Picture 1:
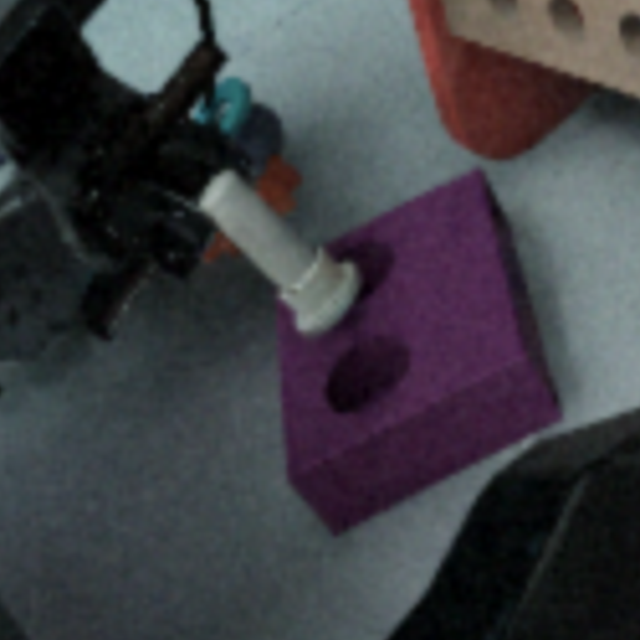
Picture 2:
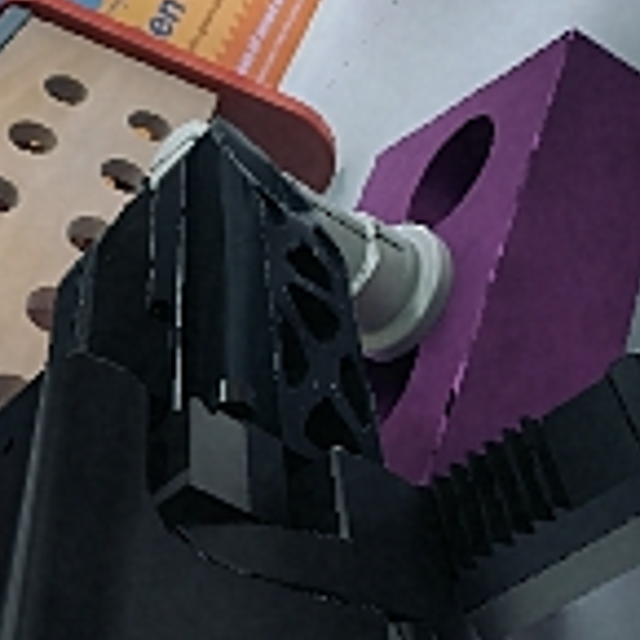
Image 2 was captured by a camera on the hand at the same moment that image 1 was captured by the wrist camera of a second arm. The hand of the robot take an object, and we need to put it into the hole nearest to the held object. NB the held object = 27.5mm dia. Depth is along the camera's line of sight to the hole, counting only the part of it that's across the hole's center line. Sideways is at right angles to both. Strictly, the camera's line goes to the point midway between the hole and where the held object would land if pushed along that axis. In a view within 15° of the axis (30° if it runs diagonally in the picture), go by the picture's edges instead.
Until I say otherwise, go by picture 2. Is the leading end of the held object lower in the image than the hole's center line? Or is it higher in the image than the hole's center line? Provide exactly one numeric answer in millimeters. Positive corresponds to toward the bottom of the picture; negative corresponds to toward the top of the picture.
-17.1
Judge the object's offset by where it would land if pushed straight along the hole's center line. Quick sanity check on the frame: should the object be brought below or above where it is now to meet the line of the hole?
Below
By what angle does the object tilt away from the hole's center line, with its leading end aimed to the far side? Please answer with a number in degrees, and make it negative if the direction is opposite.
16
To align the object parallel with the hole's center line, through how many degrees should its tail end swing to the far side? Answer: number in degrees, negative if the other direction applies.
16
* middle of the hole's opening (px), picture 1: (355,273)
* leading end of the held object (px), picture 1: (334,305)
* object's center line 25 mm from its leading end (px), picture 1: (283,256)
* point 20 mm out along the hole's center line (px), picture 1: (328,230)
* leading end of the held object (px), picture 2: (404,297)
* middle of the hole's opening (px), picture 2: (372,379)
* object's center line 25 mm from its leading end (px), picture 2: (312,240)
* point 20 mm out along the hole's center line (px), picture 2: (288,329)
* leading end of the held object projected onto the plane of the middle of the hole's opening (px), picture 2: (416,304)
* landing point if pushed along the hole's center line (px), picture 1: (339,312)
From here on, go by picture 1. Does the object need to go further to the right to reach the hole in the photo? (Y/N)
Y
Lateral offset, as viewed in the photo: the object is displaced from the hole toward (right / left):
Left
